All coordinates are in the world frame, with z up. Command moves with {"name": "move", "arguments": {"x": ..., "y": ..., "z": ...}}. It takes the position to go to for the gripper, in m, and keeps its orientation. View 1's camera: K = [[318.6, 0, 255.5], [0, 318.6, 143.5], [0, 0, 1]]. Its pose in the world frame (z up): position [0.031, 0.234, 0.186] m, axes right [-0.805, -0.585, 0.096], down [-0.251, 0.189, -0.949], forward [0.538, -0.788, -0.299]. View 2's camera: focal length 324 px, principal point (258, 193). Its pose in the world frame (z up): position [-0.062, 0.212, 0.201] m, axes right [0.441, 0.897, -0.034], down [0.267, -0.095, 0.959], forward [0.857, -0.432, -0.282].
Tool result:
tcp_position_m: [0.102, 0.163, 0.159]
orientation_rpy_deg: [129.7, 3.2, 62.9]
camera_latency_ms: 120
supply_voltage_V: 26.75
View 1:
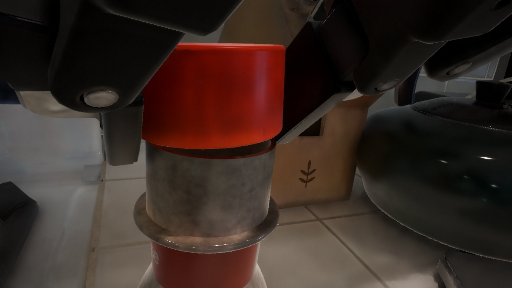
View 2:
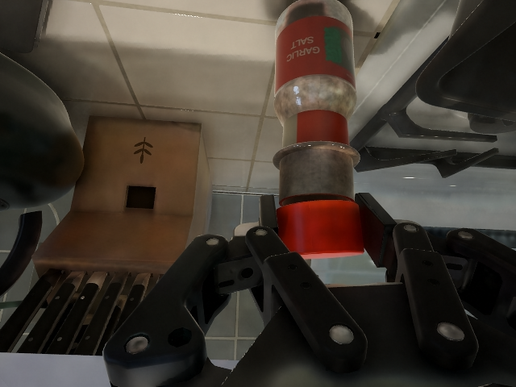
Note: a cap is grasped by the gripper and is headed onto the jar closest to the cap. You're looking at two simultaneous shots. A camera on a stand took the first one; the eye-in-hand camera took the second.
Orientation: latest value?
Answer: [129.7, 3.2, 62.9]

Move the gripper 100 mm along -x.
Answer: {"name": "move", "arguments": {"x": 0.002, "y": 0.163, "z": 0.159}}

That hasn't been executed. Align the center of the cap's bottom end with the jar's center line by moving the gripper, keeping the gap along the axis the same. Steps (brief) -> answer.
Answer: Now at [0.102, 0.163, 0.159]
Move by [-0.002, 0.001, 0.000]
x: 0.102 - 0.002 = 0.100
y: 0.163 + 0.001 = 0.164
z: 0.159 + 0.000 = 0.159
=> {"name": "move", "arguments": {"x": 0.100, "y": 0.164, "z": 0.159}}
